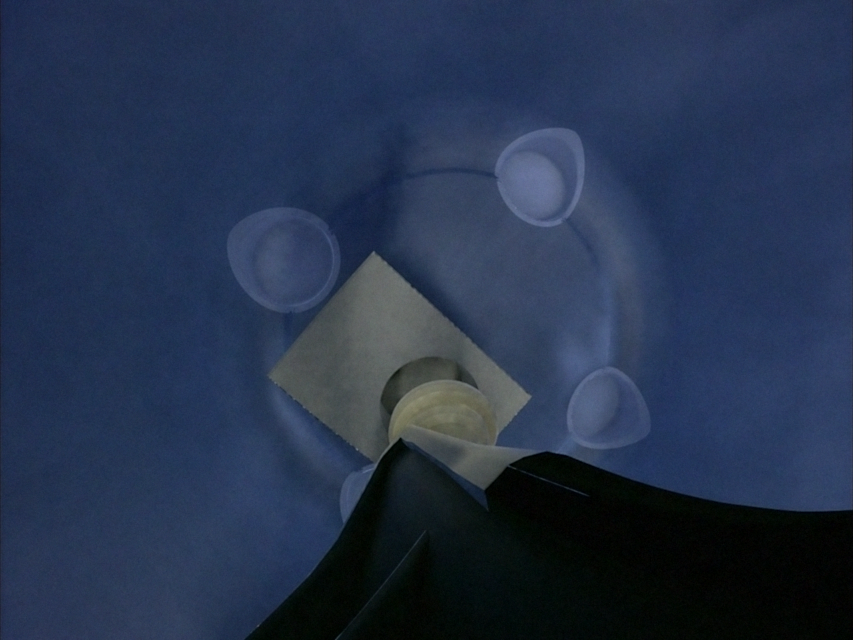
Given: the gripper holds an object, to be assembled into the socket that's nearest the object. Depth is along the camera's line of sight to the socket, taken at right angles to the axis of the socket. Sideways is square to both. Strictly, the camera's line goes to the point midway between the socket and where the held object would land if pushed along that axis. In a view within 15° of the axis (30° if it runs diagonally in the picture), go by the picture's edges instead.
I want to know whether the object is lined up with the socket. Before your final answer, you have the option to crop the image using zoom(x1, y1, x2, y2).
zoom(300, 280, 550, 530)
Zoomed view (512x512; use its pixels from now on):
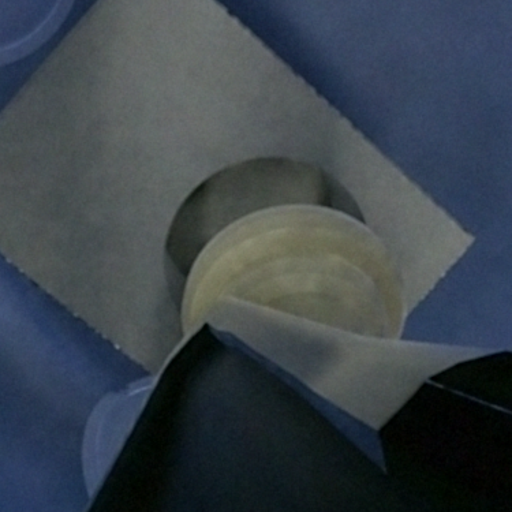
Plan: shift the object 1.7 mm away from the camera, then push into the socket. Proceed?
Not yet. Swing the object's tail end 8 degrees right and 5 degrees towards the camera, pivoting on its leading end. Then make that move, and guide it straight in.
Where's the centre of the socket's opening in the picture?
(268, 259)
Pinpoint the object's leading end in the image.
(293, 302)
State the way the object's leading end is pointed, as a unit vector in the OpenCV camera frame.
[-0.05, -0.22, 0.97]
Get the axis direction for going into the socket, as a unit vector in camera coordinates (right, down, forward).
[-0.15, -0.09, 0.99]
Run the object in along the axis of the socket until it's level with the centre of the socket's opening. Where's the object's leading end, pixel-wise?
(264, 249)
